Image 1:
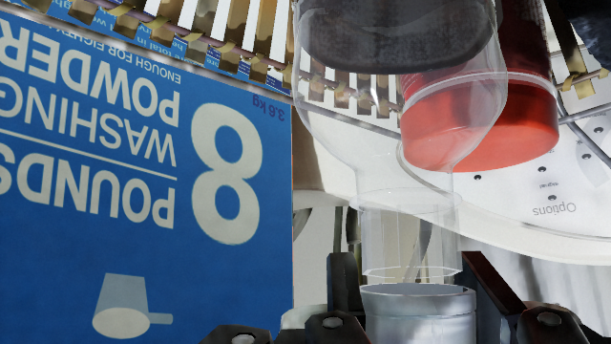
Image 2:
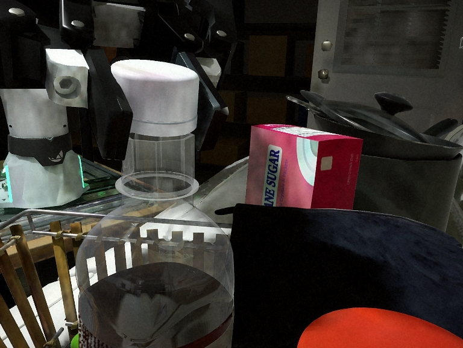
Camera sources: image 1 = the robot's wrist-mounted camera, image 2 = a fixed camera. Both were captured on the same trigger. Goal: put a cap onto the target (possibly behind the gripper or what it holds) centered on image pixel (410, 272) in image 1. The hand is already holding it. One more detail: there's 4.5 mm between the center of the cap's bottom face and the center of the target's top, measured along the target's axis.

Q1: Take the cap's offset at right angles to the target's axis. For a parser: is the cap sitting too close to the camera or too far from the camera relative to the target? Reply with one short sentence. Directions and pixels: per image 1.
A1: It is too close to the camera.
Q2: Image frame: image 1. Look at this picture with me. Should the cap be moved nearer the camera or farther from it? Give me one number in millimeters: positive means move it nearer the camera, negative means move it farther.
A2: -3.6 mm
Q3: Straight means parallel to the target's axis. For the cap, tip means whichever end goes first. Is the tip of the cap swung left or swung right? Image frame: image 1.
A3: It's swung right.
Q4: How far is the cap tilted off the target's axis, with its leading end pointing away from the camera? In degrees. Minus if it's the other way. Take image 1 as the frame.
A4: -12
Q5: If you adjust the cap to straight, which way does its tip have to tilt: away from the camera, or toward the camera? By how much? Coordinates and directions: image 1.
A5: Away from the camera, 12 degrees
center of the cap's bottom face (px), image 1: (413, 288)
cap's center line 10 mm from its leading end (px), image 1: (413, 328)
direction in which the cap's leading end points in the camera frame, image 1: [0.00, -1.00, 0.09]
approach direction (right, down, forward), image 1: [0.00, -0.96, 0.29]
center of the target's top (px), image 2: (158, 134)
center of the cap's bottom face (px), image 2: (153, 121)
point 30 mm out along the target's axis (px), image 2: (156, 49)
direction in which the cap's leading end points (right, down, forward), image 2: [-0.15, 0.89, 0.44]
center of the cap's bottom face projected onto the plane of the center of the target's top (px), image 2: (154, 133)
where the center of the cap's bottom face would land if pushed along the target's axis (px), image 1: (412, 271)
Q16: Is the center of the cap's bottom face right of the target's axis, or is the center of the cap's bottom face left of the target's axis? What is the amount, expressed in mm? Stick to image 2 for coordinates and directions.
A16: left, 1.4 mm
